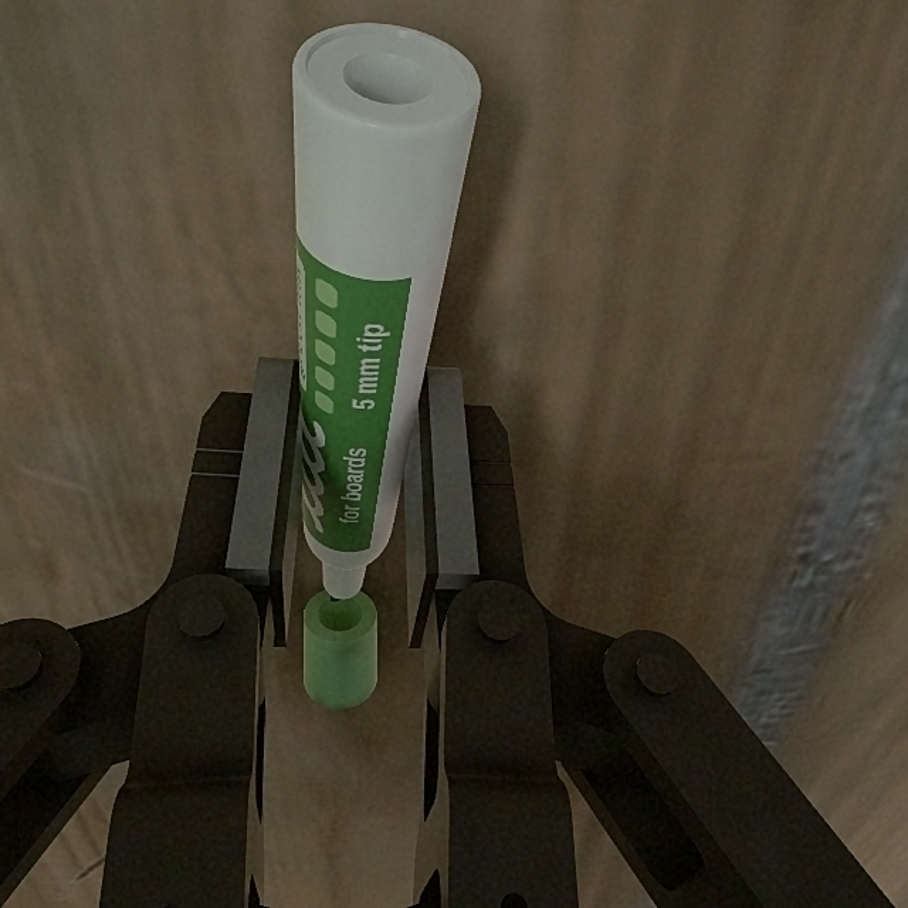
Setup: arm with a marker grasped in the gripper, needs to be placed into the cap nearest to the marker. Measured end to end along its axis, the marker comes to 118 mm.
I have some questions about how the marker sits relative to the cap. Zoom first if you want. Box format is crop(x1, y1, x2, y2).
crop(200, 430, 450, 680)
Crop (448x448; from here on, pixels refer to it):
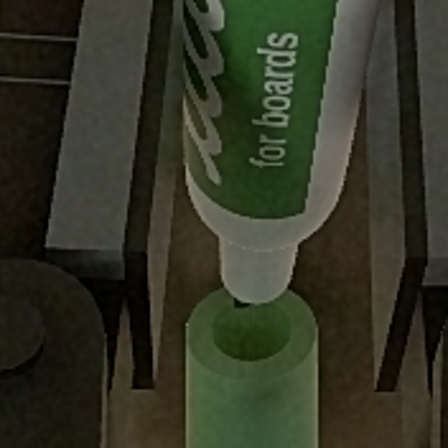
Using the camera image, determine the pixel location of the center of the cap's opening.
[251, 329]
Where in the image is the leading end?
[246, 301]
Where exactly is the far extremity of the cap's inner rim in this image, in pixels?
[251, 299]
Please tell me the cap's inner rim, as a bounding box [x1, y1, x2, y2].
[211, 299, 291, 360]
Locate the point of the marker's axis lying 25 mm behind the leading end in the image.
[255, 199]
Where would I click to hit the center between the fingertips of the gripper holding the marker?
[282, 10]
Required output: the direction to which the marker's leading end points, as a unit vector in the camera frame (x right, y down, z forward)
[-0.15, 0.57, 0.81]
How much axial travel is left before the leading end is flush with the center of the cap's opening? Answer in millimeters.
5 mm
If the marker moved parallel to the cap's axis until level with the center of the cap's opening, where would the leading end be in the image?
[247, 328]
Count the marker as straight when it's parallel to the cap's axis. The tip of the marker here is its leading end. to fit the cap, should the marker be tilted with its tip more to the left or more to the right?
right
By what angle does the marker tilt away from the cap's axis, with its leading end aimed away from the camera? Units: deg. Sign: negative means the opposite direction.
16
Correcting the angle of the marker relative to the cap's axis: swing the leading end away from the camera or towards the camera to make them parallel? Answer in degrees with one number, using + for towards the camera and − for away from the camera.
16
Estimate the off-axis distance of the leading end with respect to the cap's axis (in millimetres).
1 mm
